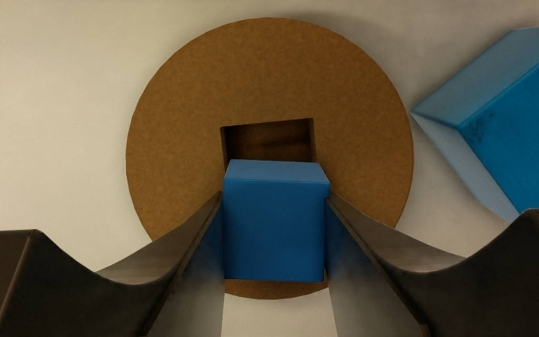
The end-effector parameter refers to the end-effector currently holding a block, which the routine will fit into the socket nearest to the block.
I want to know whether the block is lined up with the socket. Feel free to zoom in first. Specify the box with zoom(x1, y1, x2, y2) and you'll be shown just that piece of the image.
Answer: zoom(150, 57, 430, 337)
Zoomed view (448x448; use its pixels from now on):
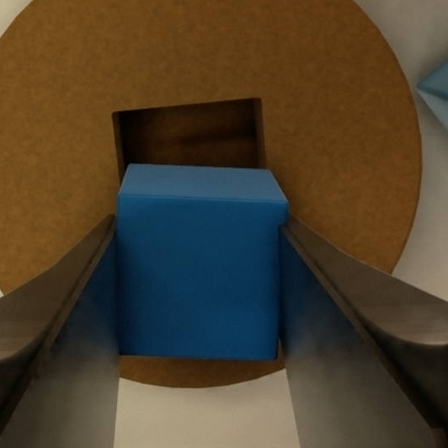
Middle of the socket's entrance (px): [193, 177]
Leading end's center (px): [196, 235]
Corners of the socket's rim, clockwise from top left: [111, 111], [261, 97], [272, 241], [128, 255]
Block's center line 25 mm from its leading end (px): [199, 273]
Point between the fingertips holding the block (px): [189, 226]
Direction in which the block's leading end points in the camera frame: [-0.01, -0.21, 0.98]
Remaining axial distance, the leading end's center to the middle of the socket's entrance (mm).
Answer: Can't tell exactly when looking along the axis: about 0 to 9 mm. A look from the side would help.
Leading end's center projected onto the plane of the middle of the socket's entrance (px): [196, 234]
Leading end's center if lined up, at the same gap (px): [193, 178]
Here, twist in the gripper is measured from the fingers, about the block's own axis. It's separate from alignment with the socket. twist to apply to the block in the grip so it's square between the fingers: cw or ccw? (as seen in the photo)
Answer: ccw
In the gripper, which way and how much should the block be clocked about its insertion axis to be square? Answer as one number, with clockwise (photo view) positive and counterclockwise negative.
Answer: -5°
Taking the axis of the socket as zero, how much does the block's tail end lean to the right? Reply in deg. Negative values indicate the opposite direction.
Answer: -1
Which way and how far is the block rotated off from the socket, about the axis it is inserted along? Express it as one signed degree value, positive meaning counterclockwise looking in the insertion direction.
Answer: -8°
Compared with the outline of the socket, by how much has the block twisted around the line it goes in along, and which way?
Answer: Clockwise, 8°.
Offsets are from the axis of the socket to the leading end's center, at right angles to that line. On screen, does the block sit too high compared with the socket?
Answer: No
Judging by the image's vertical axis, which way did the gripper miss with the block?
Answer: Down
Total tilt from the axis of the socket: 1°
